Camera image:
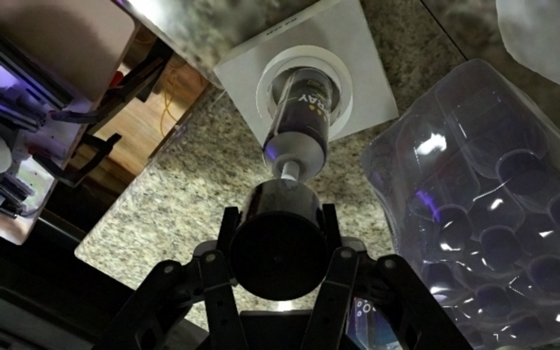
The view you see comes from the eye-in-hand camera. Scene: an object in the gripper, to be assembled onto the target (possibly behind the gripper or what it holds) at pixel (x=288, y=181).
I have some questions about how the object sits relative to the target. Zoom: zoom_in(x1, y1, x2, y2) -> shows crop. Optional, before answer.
zoom_in(190, 130, 360, 300)
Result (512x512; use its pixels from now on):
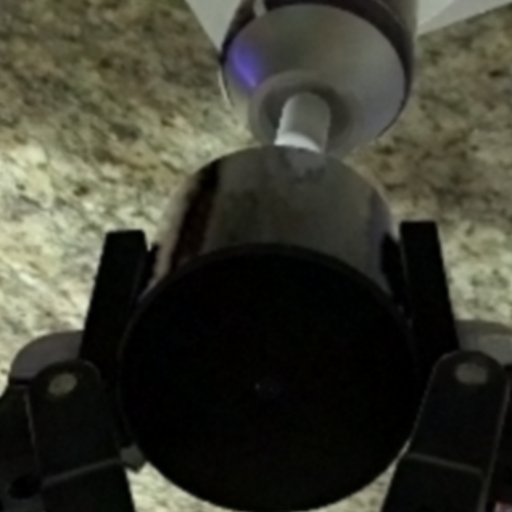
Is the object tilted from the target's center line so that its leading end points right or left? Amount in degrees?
left, 3 degrees
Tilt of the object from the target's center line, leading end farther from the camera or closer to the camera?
farther
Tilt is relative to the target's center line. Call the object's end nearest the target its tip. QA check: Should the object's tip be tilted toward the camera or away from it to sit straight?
The tip should be tilted 20° toward the camera.
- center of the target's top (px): (298, 154)
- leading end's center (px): (277, 262)
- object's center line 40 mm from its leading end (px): (269, 364)
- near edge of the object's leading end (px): (299, 146)
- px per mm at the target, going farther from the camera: 3.2
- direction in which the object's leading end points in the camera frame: [0.04, -0.32, 0.95]
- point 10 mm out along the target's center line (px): (292, 180)
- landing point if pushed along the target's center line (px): (302, 146)
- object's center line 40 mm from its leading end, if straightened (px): (243, 421)
